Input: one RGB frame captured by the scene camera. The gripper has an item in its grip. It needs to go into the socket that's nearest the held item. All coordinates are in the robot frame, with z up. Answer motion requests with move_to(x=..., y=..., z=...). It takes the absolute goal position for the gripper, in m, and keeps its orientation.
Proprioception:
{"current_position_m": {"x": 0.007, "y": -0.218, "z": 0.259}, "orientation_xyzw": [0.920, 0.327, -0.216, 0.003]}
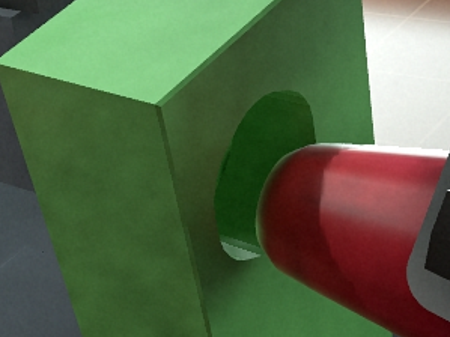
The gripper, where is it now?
{"x": 0.007, "y": -0.218, "z": 0.259}
